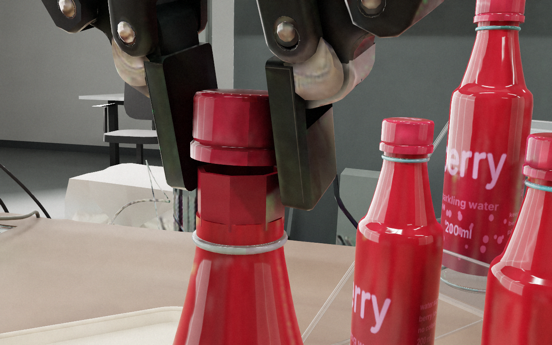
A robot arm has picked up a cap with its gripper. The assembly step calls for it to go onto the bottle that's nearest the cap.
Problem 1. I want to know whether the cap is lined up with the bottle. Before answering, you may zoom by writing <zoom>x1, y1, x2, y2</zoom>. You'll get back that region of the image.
<zoom>180, 40, 360, 220</zoom>
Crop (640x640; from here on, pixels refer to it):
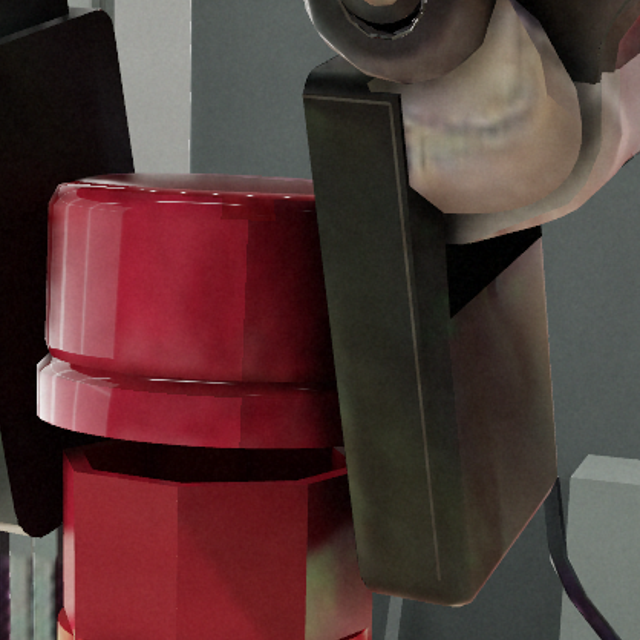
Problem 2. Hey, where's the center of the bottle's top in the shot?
x=217, y=457
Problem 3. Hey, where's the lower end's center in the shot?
x=230, y=416
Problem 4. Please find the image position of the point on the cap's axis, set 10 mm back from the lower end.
x=235, y=284
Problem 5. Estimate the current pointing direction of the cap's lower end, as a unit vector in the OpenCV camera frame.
[-0.04, 0.98, 0.17]
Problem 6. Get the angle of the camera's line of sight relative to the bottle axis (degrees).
80°
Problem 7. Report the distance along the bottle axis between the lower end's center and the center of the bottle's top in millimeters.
2.9 mm
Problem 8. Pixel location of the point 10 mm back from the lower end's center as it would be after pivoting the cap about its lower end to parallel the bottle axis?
x=232, y=284
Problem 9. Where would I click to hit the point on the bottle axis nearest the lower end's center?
x=218, y=419
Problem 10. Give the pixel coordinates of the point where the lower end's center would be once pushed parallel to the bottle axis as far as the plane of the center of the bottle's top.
x=230, y=454
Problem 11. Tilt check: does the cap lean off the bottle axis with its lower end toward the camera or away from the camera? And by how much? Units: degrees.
0°
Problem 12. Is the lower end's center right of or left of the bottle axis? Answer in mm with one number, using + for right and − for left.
0.9
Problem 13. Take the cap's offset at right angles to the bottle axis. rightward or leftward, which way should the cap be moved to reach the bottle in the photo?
leftward
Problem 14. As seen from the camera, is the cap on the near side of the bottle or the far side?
far
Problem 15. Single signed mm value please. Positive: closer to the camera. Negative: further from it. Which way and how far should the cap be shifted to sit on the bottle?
1.5
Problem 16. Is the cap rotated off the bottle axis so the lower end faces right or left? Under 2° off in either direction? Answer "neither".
neither
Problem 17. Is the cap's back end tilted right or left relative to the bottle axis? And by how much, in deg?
right, 1°
